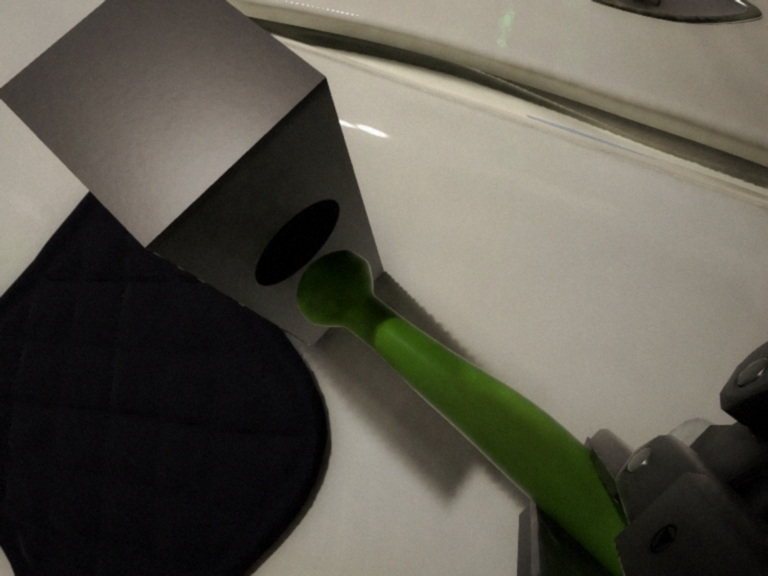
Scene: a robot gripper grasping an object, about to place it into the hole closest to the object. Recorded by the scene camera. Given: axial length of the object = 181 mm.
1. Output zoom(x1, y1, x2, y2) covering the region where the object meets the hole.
zoom(210, 80, 630, 500)
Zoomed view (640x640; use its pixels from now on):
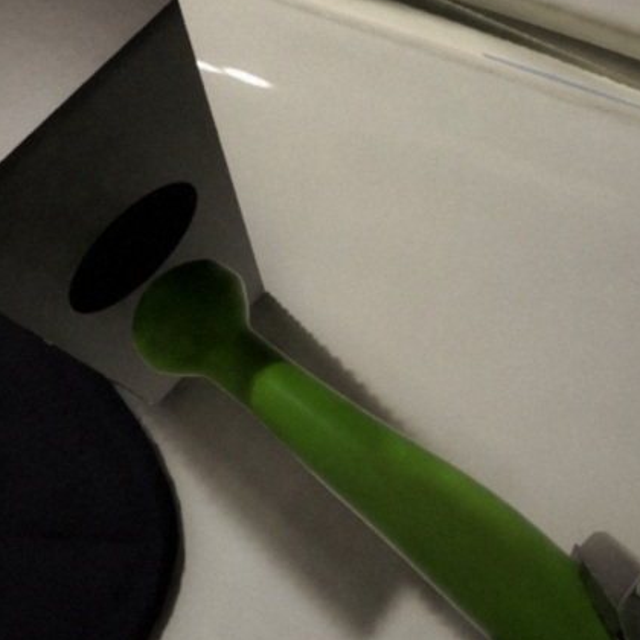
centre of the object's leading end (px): [152, 284]
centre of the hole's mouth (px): [136, 249]
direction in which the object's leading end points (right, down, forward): [-0.73, -0.65, 0.19]
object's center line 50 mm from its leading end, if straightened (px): [384, 496]
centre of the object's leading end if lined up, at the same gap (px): [145, 257]
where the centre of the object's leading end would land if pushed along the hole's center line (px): [144, 276]
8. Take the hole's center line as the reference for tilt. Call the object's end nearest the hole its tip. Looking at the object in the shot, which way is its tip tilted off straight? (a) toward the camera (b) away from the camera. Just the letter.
a
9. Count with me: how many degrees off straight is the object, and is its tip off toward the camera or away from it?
3.3 degrees, toward the camera.
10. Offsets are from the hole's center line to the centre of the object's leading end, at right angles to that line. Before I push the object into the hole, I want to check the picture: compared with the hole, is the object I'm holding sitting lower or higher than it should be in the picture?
lower
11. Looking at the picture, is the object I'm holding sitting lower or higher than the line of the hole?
lower
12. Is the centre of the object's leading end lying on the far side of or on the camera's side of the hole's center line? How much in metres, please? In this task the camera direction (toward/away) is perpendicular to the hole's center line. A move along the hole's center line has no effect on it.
far side, 0.0094 m
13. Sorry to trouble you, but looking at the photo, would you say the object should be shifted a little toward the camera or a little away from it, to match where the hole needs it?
toward
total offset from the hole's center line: 0.0097 m
